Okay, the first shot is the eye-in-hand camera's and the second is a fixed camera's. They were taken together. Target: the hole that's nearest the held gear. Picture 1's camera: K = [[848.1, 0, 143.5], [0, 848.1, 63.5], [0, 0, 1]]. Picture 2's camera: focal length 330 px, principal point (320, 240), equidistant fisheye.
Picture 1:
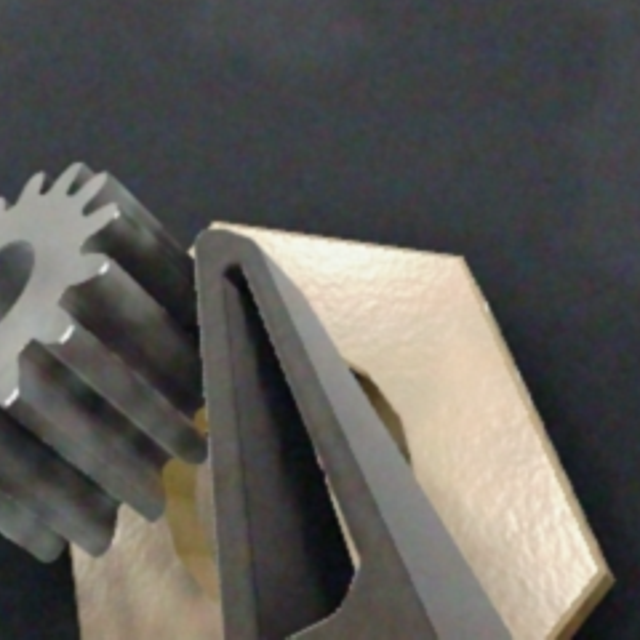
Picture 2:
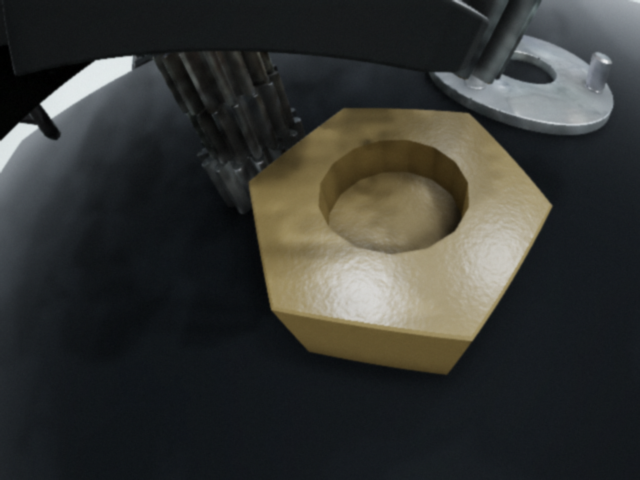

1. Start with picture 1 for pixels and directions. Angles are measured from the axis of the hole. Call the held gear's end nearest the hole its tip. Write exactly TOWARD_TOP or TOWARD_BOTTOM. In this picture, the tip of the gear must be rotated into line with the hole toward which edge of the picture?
TOWARD_TOP
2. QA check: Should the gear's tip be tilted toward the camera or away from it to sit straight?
The tip should be tilted 21.7° away from the camera.
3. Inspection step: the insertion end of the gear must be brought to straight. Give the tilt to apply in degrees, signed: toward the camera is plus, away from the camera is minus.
-21.7°
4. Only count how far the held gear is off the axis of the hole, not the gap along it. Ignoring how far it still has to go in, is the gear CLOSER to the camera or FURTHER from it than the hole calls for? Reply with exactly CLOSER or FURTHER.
FURTHER
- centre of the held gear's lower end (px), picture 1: (115, 400)
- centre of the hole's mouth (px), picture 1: (279, 473)
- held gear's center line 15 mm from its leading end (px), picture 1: (42, 338)
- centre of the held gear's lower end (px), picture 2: (411, 34)
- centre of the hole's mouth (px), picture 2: (393, 188)
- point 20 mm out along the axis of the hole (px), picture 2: (389, 133)
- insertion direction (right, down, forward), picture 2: [0.21, 0.56, 0.80]
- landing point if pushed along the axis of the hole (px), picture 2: (416, 172)
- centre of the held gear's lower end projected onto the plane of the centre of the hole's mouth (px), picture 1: (232, 448)
